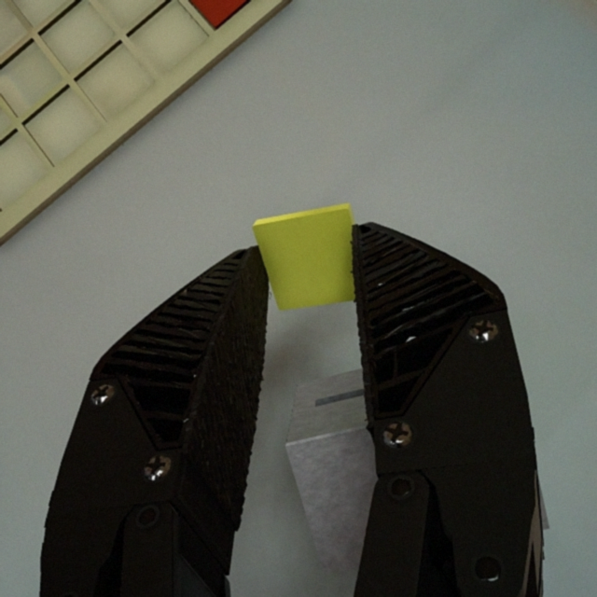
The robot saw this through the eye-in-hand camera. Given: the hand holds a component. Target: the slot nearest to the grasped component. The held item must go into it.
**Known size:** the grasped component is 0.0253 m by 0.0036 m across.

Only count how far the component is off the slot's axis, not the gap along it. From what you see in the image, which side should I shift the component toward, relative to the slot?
The right
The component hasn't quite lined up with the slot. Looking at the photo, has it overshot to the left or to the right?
It has overshot to the left.
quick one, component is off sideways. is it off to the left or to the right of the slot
to the left
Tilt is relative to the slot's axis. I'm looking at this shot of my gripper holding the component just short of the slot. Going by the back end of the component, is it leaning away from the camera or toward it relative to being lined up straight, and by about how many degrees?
Toward the camera, 15°
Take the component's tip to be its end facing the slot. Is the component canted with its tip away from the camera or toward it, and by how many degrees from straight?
Tip away from the camera, 15°
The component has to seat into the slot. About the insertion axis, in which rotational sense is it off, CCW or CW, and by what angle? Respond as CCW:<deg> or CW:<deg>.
CW:12
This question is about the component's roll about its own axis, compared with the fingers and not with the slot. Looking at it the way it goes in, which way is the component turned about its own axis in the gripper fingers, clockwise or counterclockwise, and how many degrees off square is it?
5° clockwise
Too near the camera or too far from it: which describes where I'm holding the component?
Too far from it.
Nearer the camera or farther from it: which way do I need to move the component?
Nearer the camera.
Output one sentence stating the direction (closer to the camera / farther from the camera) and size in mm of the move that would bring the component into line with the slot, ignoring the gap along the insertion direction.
Move it 3 mm closer to the camera.
